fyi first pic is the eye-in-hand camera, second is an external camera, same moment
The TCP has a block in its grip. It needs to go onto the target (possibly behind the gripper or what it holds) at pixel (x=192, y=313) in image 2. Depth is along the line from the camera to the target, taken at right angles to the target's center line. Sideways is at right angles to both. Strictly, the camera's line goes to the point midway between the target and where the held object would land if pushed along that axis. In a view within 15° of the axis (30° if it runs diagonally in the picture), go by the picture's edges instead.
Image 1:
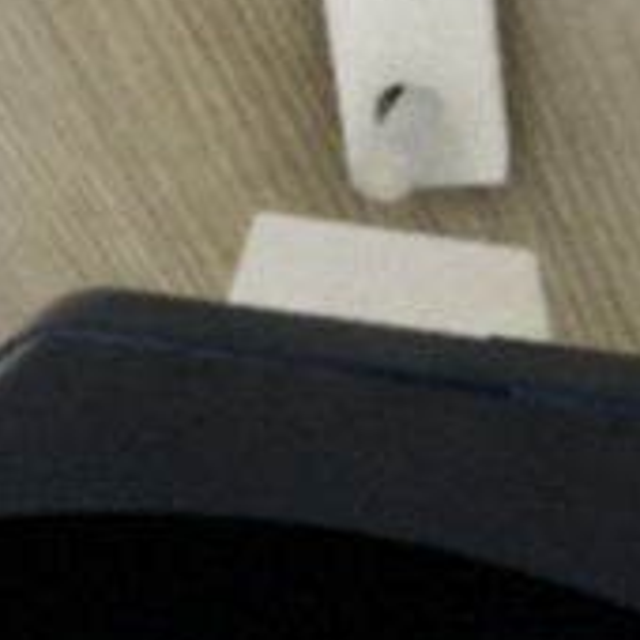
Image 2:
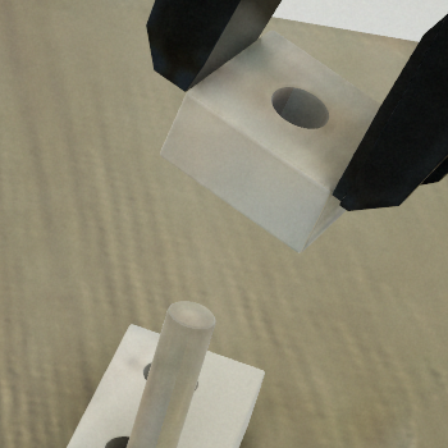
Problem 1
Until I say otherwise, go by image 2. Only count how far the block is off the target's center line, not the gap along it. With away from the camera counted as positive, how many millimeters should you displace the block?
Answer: 6 mm

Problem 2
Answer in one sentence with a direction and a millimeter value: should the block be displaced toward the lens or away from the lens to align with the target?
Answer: It should be displaced 6 mm away from the lens.

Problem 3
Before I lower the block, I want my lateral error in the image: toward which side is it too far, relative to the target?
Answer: The right.

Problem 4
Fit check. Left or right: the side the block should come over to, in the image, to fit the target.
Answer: Left

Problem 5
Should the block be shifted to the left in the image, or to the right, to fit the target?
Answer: It should be shifted to the left.

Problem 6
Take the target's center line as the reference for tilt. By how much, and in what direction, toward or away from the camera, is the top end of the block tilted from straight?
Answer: 10.0° toward the camera

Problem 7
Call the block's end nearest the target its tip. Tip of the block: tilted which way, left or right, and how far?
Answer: 6.8° to the left

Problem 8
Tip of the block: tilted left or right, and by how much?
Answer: Left by 6.8°

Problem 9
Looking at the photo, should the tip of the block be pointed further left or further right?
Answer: It should be pointed further right.
